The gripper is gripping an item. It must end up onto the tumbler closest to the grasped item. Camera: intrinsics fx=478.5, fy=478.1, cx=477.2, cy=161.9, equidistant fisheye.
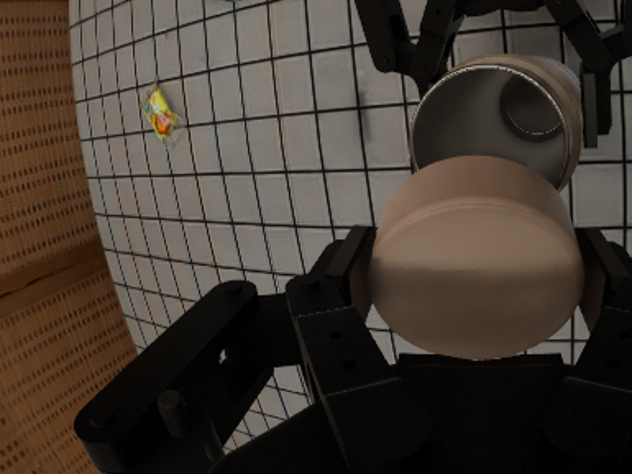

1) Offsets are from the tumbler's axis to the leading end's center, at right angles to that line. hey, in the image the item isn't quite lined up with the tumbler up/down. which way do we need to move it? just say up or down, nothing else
up
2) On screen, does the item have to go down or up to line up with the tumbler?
Up
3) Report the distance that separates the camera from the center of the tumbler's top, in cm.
16.2 cm
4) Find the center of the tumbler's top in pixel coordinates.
[486, 147]
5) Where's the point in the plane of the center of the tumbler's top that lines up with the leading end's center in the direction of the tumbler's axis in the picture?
[483, 228]
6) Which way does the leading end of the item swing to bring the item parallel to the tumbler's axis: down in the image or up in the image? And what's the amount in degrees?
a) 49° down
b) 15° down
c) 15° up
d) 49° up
b
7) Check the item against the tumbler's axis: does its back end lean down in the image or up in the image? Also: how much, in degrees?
Down, 15°
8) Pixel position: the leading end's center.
[475, 240]
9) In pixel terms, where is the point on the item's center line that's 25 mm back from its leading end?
[476, 292]
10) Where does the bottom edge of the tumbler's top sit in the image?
[486, 226]
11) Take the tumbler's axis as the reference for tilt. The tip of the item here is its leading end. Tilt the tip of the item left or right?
Right
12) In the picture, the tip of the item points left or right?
left
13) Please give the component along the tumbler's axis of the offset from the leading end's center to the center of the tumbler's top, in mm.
12.0 mm
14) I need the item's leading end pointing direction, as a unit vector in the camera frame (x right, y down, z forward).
[-0.01, -0.47, 0.89]
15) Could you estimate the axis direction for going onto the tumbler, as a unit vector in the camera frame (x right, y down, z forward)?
[0.23, -0.21, 0.95]
